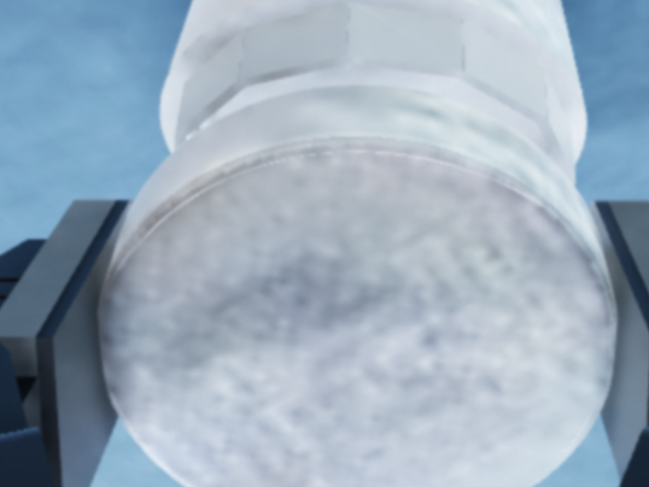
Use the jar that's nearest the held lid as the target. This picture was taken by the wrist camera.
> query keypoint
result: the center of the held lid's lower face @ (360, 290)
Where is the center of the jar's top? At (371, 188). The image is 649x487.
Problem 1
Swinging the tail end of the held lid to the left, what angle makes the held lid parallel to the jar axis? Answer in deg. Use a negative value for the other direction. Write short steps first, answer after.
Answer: Leading end at (360, 290)
10 mm back along its center line: (358, 350)
If it were straight, that would be at (356, 370)
The difference has a component of 0.8 px to the right
At about 9.14 px/mm, that's 0.8 / 9.14 = 0.1 mm
Its tail end leans asin(0.1 / 10) = 1° that way, so its leading end points to the left
Answer: 1

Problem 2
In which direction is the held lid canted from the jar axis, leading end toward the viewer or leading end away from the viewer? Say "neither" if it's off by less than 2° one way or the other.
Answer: away

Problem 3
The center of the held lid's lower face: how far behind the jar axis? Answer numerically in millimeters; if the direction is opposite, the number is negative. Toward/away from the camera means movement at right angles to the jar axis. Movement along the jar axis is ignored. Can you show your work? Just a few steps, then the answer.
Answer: Leading end at (360, 290), jar at (371, 188)
Gap along the axis ≈ 14.3 mm
Pushed straight on, it lands at (366, 187)
Its miss has a component of 0.2 px toward the viewer
Scale that way ≈ 4.66 px/mm
Offset = 0.2 / 4.66 = 0.0 mm
Answer: 0.0

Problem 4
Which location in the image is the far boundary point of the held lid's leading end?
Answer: (353, 467)

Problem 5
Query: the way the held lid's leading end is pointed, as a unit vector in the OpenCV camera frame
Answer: [-0.01, -0.45, 0.89]
